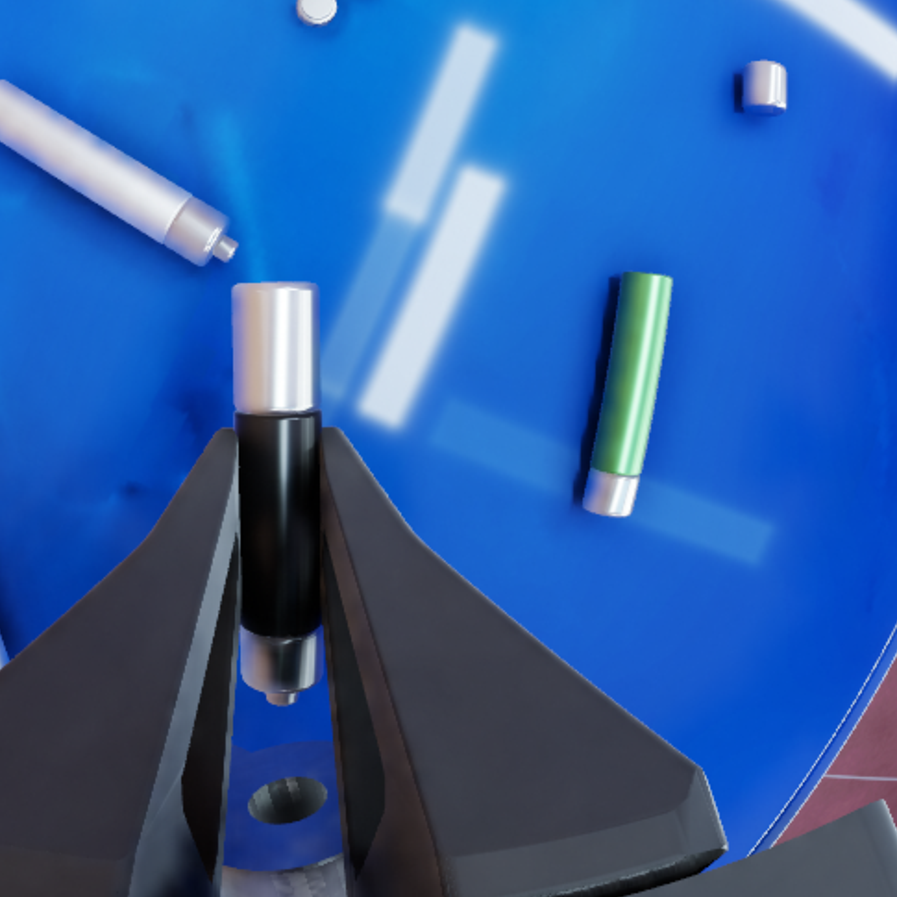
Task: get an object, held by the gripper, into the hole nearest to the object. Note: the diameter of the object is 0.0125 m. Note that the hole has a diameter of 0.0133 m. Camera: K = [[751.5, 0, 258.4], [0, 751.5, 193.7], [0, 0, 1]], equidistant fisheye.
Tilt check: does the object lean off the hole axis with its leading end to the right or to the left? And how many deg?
12 degrees left

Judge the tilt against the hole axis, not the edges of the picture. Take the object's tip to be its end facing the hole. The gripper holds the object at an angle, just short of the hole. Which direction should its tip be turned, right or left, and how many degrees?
Right, 12 degrees

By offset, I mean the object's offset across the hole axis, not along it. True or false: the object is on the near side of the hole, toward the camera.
True

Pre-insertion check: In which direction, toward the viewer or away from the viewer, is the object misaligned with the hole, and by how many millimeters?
Toward the viewer, 2.0 mm
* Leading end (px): (282, 699)
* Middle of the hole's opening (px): (287, 799)
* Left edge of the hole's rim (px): (247, 808)
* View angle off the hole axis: 52 degrees
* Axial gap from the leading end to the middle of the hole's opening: 22.1 mm
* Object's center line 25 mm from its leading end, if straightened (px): (245, 559)
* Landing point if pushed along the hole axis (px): (311, 801)
